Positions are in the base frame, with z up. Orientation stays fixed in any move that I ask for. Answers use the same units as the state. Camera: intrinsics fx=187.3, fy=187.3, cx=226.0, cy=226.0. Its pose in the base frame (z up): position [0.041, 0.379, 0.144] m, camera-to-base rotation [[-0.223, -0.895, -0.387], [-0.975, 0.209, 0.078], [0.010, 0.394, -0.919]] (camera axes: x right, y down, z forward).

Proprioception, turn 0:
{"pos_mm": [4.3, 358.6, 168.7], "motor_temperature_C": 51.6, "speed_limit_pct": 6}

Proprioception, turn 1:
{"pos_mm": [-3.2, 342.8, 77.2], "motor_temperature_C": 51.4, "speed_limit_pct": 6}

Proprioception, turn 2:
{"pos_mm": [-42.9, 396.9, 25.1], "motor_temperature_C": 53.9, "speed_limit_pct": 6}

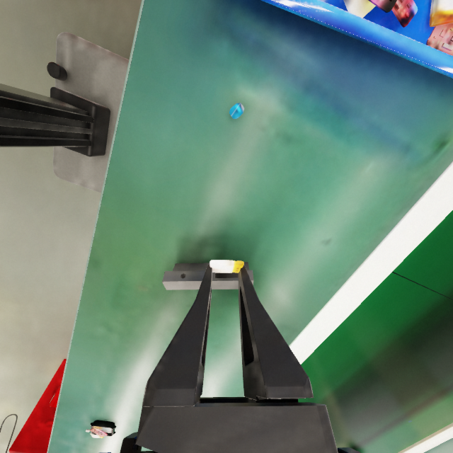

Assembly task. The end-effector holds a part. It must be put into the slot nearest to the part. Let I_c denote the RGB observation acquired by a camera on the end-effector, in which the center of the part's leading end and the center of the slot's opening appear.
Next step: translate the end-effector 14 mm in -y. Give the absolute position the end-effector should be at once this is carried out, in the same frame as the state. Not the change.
[-42.9, 382.9, 25.1]
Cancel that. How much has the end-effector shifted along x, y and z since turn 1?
[-39.7, 54.1, -52.1]
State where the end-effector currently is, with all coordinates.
[-42.9, 396.9, 25.1]
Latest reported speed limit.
6%
